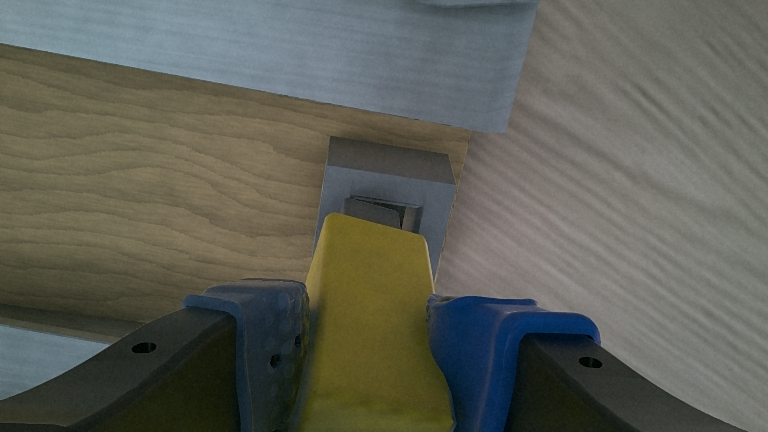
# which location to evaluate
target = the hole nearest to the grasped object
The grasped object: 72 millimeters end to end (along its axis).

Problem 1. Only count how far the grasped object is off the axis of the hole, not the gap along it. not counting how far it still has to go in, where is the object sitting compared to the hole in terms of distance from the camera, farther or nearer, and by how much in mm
nearer, 3 mm

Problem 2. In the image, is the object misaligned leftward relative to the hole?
Yes

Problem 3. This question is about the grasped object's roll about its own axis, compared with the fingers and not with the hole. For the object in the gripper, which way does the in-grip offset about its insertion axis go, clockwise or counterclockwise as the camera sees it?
clockwise

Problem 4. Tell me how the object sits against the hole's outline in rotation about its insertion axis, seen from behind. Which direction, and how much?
Clockwise, 7.1 degrees
